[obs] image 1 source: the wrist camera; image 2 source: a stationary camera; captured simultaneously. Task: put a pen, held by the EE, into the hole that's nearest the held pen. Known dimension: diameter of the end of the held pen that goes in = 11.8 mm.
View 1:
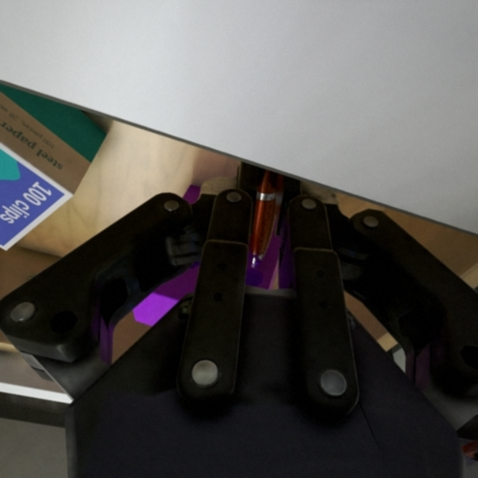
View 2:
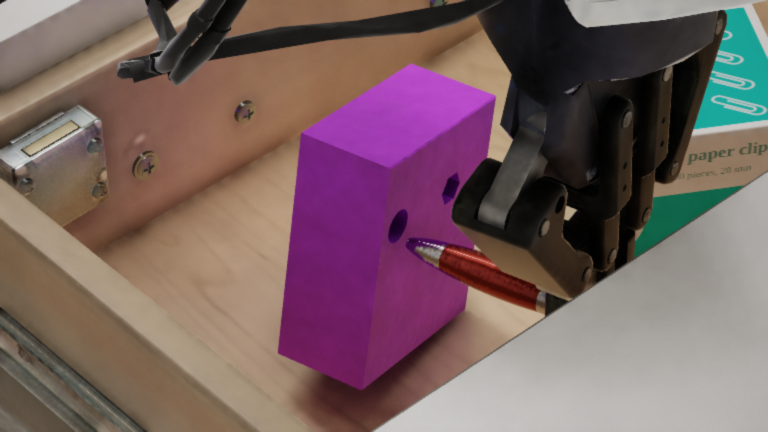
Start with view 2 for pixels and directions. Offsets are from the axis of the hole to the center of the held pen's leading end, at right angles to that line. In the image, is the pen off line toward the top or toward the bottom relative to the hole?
Toward the bottom

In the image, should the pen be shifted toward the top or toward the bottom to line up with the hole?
Toward the top

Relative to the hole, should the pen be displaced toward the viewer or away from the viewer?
Toward the viewer

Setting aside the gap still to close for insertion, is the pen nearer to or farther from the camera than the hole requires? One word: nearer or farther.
farther
